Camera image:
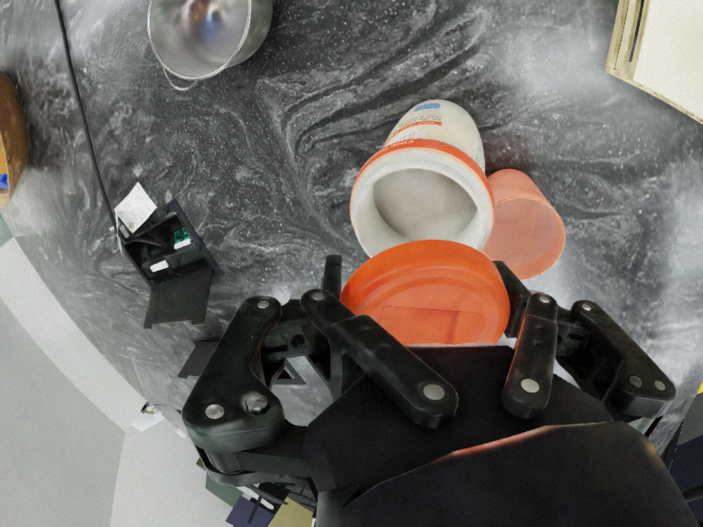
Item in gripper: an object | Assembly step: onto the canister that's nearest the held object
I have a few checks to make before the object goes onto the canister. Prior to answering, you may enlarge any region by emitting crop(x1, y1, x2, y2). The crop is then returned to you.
crop(300, 110, 620, 430)
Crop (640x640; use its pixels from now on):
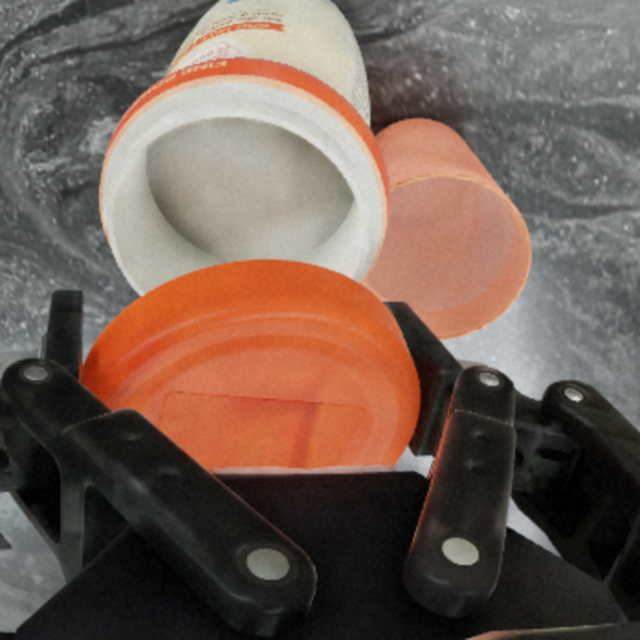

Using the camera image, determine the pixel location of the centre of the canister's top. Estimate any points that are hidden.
(234, 237)

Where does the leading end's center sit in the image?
(245, 399)

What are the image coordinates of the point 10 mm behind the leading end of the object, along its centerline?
(251, 433)

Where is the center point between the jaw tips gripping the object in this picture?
(229, 316)

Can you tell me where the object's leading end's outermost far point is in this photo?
(218, 501)

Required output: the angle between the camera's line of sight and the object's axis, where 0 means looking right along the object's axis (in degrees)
46

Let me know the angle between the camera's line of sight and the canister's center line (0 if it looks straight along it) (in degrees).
31

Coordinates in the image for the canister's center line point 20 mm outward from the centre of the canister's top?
(223, 282)

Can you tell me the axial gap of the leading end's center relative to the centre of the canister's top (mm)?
31.8

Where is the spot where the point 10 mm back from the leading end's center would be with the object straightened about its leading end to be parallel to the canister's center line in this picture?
(239, 432)

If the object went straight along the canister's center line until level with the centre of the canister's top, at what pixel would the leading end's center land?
(260, 314)

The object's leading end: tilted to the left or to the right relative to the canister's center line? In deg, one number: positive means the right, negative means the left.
-16

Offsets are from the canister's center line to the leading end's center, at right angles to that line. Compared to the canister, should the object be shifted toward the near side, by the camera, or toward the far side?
Toward the near side, 21.1 mm.

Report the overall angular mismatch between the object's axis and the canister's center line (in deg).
16
